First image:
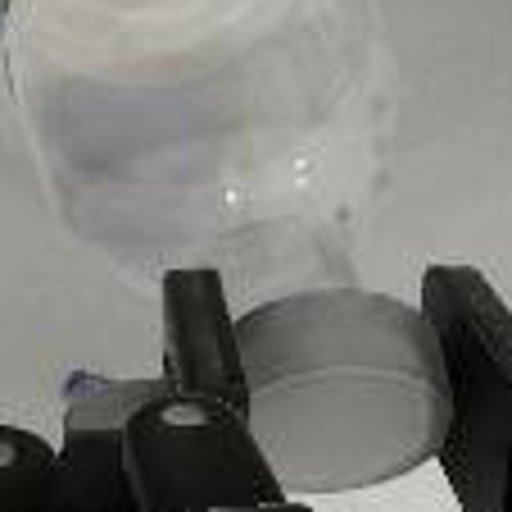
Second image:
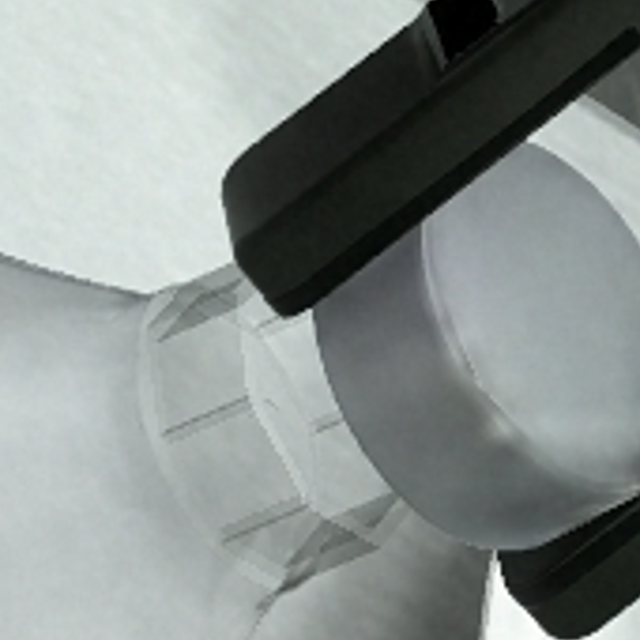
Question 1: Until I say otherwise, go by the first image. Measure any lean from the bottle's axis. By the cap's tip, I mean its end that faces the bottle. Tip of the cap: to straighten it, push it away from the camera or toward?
Away
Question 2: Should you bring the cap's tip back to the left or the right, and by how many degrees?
The left, 8°
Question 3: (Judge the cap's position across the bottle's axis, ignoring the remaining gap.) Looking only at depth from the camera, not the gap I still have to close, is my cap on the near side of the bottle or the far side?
It's on the near side.
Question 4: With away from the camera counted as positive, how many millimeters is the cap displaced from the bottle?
-1.8 mm
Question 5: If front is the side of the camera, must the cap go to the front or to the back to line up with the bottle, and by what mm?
To the back, 1.8 mm.
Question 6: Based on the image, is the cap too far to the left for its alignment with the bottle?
No
